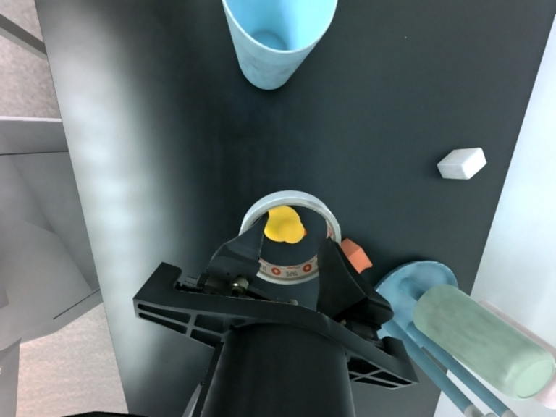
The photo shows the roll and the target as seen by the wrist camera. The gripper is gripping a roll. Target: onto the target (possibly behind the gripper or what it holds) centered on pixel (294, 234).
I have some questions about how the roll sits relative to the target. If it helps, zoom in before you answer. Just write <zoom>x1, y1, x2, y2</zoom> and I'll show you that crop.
<zoom>230, 170, 370, 310</zoom>
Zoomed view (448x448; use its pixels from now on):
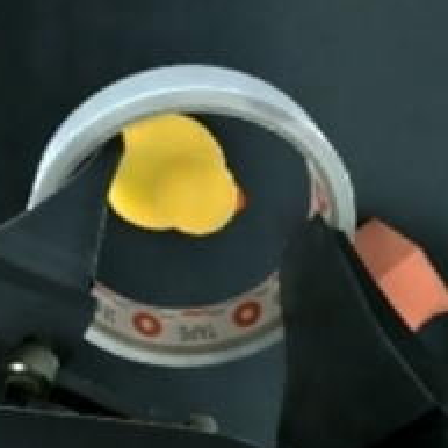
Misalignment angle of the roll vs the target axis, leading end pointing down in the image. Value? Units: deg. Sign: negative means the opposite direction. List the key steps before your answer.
Leading end at [186, 208]
10 mm back along its center line: [189, 227]
If it were straight, that would be at [194, 220]
The difference has a component of 6.3 px down in the image
At about 3.31 px/mm, that's 6.3 / 3.31 = 1.9 mm
Its tail end leans asin(1.9 / 10) = 11° that way, so its leading end points up in the image
=> -11
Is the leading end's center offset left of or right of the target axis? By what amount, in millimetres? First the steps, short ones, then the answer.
Leading end at [186, 208], target at [207, 206]
Gap along the axis ≈ 17.2 mm
Pushed straight on, it lands at [173, 189]
Its miss has a component of 34.3 px left
Scale that way ≈ 2.92 px/mm
Offset = 34.3 / 2.92 = 11.7 mm
=> Left, 11.7 mm
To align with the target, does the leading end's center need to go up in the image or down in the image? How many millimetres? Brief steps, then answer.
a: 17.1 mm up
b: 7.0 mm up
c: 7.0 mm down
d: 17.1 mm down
Leading end at [186, 208], target at [207, 206]
Gap along the axis ≈ 17.2 mm
Pushed straight on, it lands at [173, 189]
Its miss has a component of 19.9 px up in the image
Scale that way ≈ 2.84 px/mm
Offset = 19.9 / 2.84 = 7.0 mm
=> c
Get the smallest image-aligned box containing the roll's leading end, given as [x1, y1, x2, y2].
[35, 65, 332, 323]
